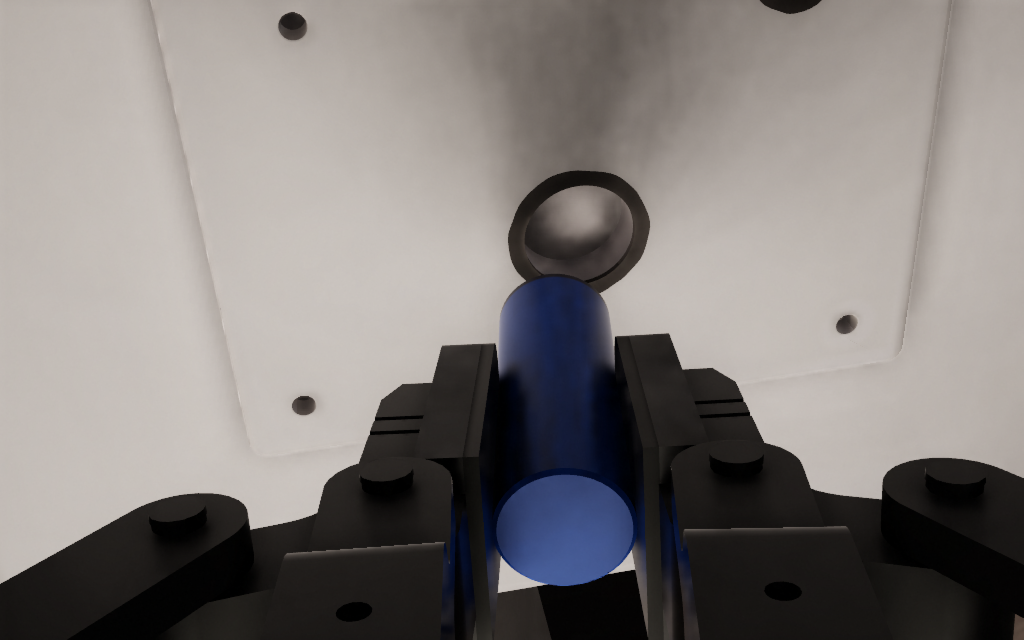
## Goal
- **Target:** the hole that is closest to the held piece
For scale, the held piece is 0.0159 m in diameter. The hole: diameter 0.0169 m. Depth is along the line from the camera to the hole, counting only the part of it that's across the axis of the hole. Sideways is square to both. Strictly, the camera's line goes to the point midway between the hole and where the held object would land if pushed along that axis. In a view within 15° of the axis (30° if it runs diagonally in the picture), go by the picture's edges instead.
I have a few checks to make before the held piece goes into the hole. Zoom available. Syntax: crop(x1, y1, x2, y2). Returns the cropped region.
crop(270, 20, 890, 640)
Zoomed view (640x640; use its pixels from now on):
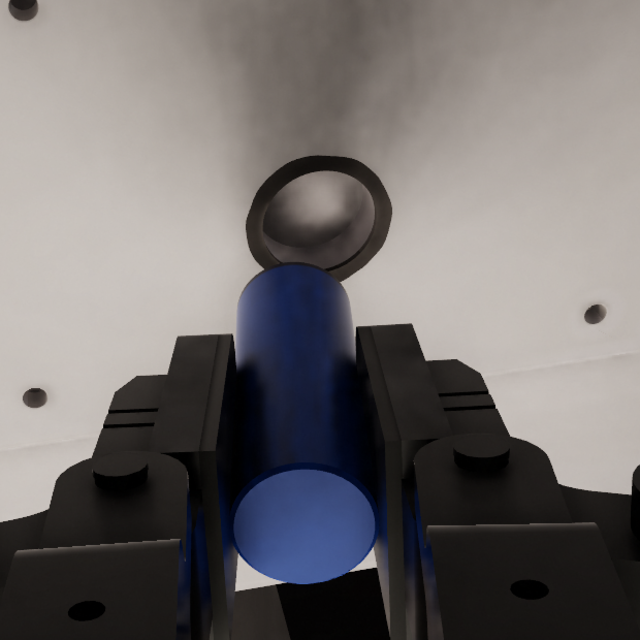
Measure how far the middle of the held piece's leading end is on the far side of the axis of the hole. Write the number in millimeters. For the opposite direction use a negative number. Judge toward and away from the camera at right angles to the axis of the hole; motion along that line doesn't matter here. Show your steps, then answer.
Leading end at (293, 311), hole at (319, 223)
Gap along the axis ≈ 13.5 mm
Pushed straight in, it lands at (275, 263)
Its miss has a component of 19.4 px to the far side
Scale that way ≈ 5.74 px/mm
Offset = 19.4 / 5.74 = 3.4 mm
Answer: 3.4
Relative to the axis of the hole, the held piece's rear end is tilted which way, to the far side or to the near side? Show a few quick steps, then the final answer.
Leading end at (293, 311)
30 mm back along its center line: (299, 429)
If it were straight, that would be at (344, 444)
The difference has a component of 28.0 px to the near side
At about 6.41 px/mm, that's 28.0 / 6.41 = 4.4 mm
Its rear end leans asin(4.4 / 30) = 8° that way, so its leading end points to the far side
Answer: Near side
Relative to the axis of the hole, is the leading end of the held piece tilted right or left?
Right
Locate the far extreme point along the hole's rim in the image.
(338, 268)
